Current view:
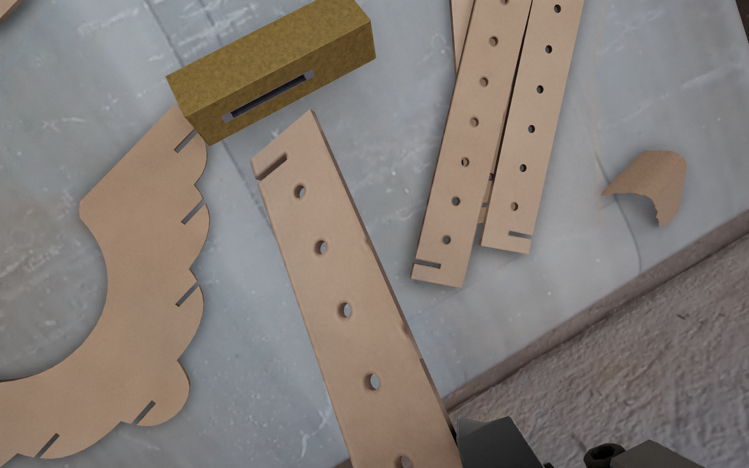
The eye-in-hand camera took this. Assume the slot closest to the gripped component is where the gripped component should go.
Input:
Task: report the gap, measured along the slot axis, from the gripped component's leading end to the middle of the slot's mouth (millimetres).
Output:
22.5 mm
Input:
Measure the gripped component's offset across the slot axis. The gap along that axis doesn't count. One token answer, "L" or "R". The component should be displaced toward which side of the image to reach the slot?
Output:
R
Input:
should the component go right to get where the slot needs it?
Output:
yes
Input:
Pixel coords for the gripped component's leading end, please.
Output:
x=281, y=137
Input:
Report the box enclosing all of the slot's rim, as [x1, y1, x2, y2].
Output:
[229, 73, 306, 118]
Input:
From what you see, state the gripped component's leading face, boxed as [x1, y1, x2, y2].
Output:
[249, 108, 314, 162]
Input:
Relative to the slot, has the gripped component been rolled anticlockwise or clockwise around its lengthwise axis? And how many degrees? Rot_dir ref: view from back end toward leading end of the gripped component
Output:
anticlockwise, 25.6 deg
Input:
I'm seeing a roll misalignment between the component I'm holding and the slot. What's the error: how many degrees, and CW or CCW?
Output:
25.6° CCW
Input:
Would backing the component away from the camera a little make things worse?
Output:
No
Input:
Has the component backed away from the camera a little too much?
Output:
No
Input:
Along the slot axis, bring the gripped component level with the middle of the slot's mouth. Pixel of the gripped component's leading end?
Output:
x=259, y=99
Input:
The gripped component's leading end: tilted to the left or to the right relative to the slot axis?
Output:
right
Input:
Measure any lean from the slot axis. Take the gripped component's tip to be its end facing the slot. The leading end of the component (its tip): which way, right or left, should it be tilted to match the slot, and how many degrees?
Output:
Left, 7.4°
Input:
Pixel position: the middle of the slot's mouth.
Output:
x=268, y=96
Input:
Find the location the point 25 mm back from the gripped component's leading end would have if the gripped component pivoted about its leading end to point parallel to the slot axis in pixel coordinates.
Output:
x=308, y=183
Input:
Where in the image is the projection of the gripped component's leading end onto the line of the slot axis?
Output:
x=291, y=133
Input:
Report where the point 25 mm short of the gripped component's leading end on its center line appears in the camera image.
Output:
x=300, y=187
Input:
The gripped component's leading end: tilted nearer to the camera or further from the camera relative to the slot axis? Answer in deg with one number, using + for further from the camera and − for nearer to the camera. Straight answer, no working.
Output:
-0.1
